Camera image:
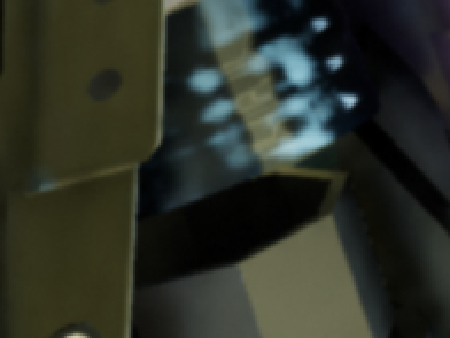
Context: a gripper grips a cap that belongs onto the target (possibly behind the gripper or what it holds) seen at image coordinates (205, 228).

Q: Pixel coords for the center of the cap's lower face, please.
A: (209,173)

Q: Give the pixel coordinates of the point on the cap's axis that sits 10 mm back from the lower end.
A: (166,66)

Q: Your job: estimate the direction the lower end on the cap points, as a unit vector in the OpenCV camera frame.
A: [0.36, 0.93, 0.12]

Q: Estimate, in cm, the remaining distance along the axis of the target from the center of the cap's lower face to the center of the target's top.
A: 0.5 cm

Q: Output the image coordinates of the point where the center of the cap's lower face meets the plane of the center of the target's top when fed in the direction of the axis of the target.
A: (228,229)

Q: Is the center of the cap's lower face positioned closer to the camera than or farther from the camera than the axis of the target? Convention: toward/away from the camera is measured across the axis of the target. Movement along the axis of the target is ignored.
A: closer

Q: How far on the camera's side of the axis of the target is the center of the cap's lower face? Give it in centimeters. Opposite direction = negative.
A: 0.3

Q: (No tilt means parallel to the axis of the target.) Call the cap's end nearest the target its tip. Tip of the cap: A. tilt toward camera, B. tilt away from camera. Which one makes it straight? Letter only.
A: B

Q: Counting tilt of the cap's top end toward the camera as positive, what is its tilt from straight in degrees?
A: -10°

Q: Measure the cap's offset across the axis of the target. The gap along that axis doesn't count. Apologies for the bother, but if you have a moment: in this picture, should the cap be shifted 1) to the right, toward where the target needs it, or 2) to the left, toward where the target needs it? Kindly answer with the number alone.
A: 2

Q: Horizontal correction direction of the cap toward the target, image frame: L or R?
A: L

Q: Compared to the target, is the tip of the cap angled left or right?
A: Right.

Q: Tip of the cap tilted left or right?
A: Right
